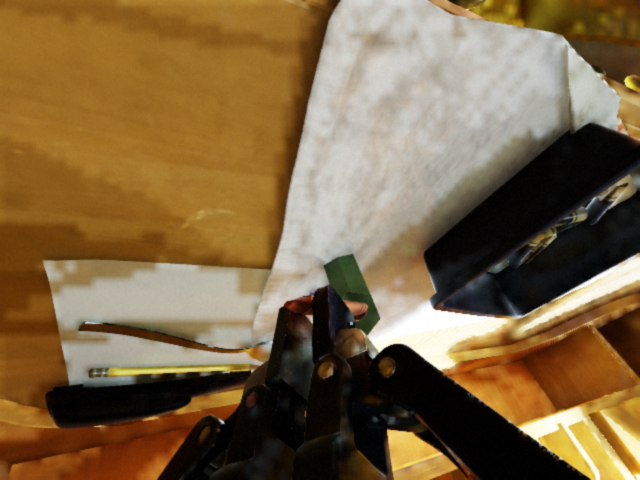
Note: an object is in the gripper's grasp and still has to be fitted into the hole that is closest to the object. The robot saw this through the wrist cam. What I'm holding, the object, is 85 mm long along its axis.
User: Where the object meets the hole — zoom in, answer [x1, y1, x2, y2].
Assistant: [310, 280, 410, 380]
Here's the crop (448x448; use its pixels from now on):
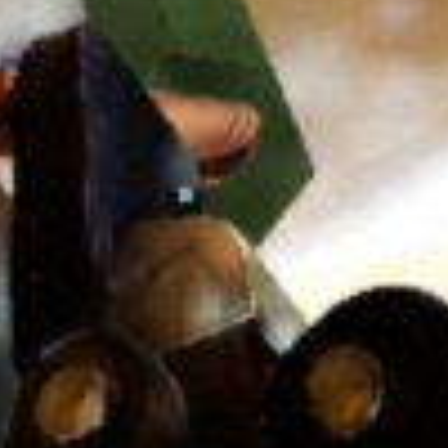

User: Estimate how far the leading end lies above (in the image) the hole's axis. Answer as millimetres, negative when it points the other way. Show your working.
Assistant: Leading end at (221, 130), hole at (206, 153)
Gap along the axis ≈ 2.0 mm
Pushed straight in, it lands at (222, 130)
Its miss has a component of 23.0 px up in the image
Scale that way ≈ 7.35 px/mm
Offset = 23.0 / 7.35 = 3.1 mm
=> +3.1

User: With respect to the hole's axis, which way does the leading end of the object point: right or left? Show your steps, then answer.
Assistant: Leading end at (221, 130)
10 mm back along its center line: (197, 129)
If it were straight, that would be at (217, 130)
The difference has a component of 20.5 px left
At about 7.62 px/mm, that's 20.5 / 7.62 = 2.7 mm
Its rear end leans asin(2.7 / 10) = 16° that way, so its leading end points right
=> Right

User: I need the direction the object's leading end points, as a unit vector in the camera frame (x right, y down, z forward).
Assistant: [0.43, 0.22, 0.87]
